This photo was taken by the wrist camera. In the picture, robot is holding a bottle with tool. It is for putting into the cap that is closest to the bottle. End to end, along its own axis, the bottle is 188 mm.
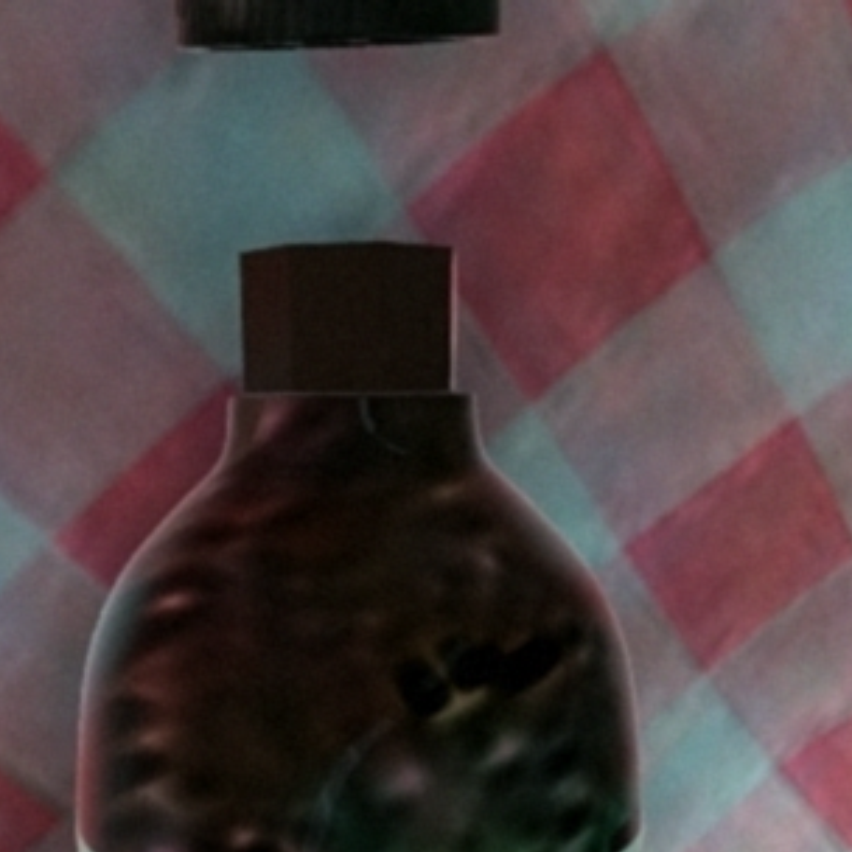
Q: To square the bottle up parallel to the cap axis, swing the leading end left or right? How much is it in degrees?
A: 1° left
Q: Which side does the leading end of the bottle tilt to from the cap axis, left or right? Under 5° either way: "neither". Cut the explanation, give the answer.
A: neither
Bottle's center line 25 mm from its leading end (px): (353, 496)
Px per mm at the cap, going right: 11.3
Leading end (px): (350, 253)
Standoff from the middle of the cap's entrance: 19 mm
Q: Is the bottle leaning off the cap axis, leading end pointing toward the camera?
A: No
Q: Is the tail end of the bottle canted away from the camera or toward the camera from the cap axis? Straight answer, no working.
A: Toward
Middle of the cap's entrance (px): (338, 44)
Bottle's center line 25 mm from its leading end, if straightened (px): (357, 486)
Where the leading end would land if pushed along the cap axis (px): (344, 46)
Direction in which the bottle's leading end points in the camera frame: [-0.02, -0.96, -0.28]
